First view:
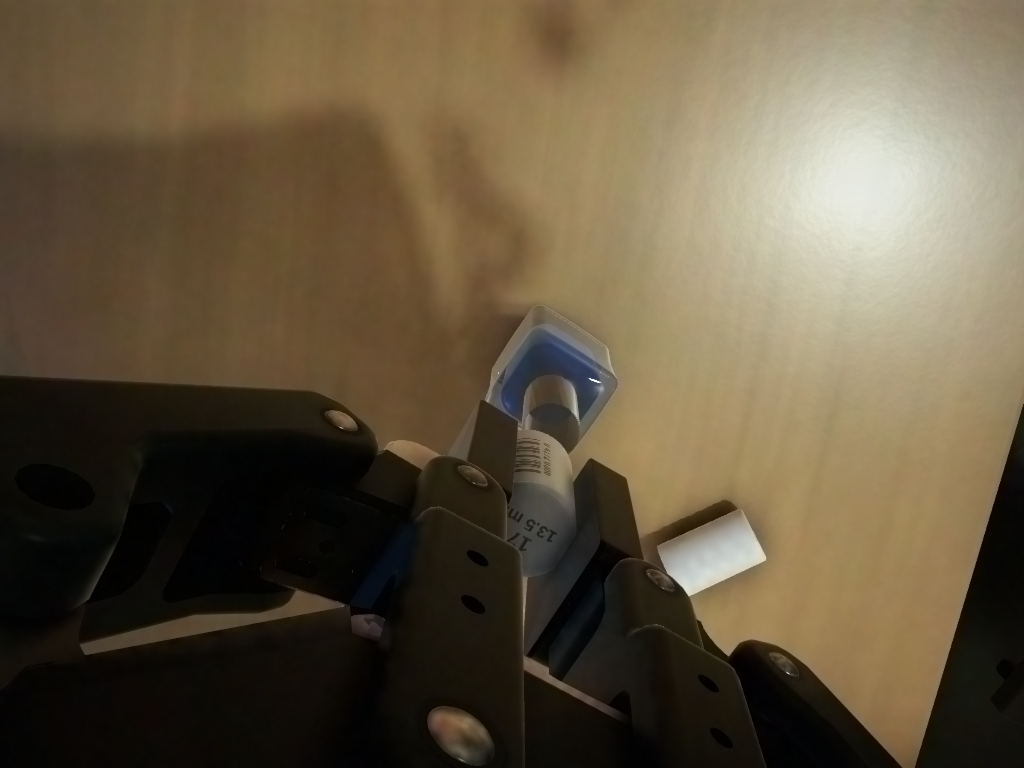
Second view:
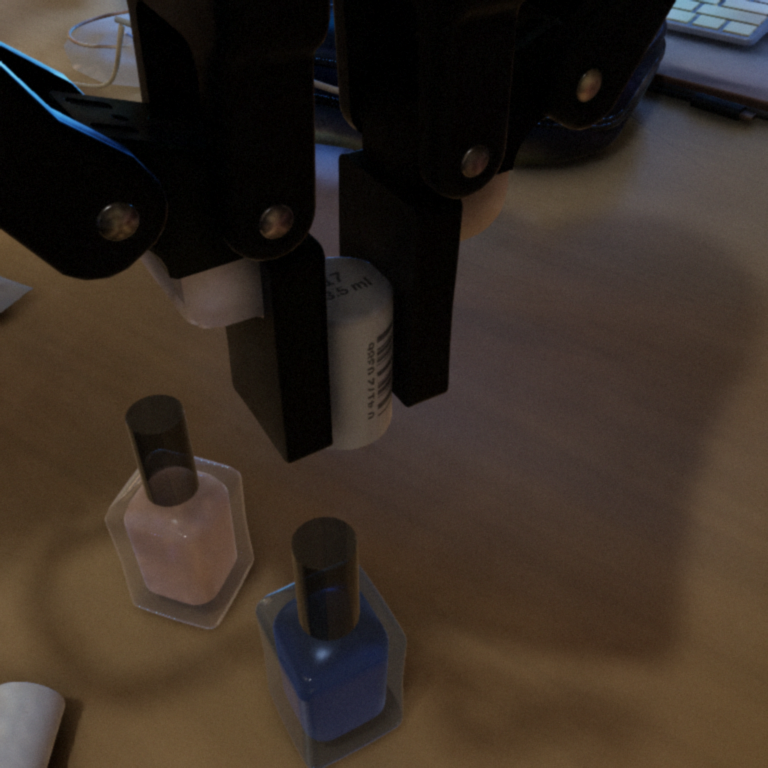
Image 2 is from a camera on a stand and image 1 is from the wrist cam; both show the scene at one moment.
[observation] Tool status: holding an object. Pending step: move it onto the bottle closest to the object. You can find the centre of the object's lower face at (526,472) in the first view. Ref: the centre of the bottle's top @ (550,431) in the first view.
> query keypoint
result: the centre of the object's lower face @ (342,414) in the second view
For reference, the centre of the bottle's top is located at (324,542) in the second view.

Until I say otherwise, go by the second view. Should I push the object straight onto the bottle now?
No. Shift the object 4.4 mm left and 2.8 mm toward the camera. Then push it straight on.

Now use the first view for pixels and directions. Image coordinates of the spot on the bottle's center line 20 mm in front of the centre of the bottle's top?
(551,461)

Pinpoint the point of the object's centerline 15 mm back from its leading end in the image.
(525,502)

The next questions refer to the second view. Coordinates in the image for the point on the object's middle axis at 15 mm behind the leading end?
(340,348)

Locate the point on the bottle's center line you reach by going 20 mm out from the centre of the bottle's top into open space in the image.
(320,474)

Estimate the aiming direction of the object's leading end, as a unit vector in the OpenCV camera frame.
[-0.01, 0.73, 0.68]

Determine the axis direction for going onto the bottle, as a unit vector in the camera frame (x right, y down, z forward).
[-0.01, 0.74, 0.67]

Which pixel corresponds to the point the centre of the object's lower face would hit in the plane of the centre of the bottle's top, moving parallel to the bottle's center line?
(346,530)

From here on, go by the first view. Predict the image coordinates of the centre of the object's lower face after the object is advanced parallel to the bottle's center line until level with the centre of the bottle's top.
(529,421)
